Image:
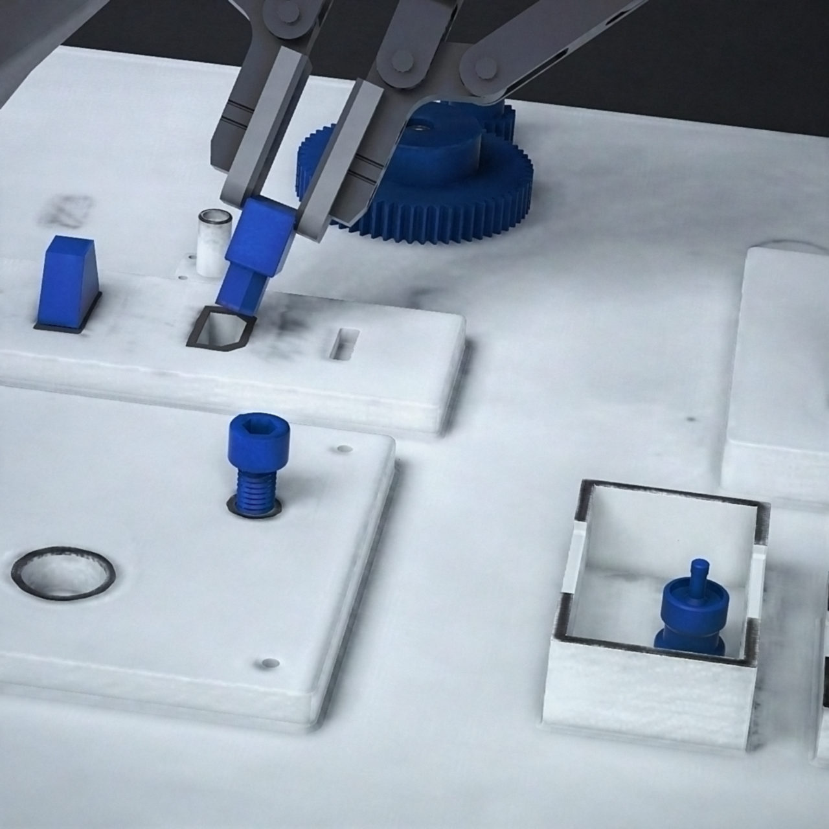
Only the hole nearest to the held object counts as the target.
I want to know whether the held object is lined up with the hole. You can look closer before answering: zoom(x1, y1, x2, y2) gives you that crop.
zoom(110, 160, 360, 410)
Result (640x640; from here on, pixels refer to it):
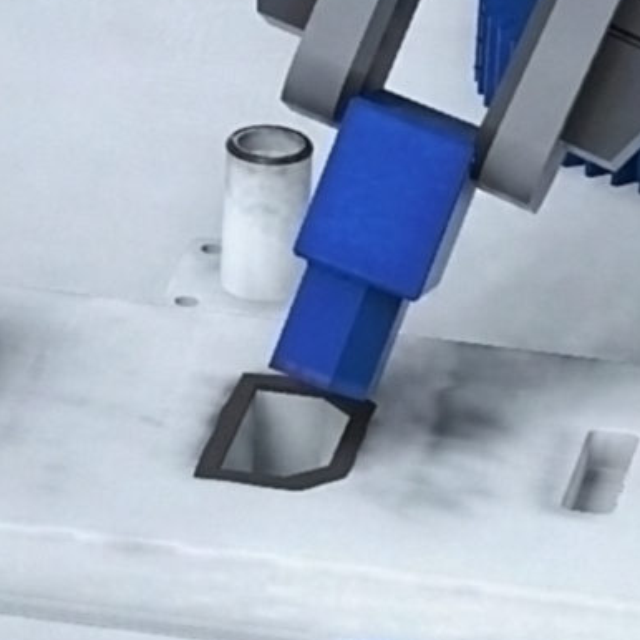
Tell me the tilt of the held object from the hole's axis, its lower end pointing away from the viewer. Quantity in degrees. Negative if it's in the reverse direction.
-19.1
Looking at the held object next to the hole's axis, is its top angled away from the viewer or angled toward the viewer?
Away
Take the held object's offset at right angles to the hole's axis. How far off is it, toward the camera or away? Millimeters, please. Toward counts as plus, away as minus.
+3.4 mm
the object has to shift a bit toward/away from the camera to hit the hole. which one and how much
away, 3.4 mm
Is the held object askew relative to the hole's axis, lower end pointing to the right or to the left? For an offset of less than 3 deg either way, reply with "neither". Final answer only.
Left
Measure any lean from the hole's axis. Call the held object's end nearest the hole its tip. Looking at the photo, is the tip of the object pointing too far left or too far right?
It's pointing too far left.
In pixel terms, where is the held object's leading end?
(324, 378)
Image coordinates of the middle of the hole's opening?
(288, 431)
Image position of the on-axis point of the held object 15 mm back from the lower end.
(383, 223)
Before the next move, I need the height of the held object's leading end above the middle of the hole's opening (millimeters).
7.3
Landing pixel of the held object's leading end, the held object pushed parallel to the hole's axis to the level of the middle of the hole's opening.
(320, 450)
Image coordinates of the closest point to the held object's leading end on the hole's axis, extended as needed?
(292, 359)
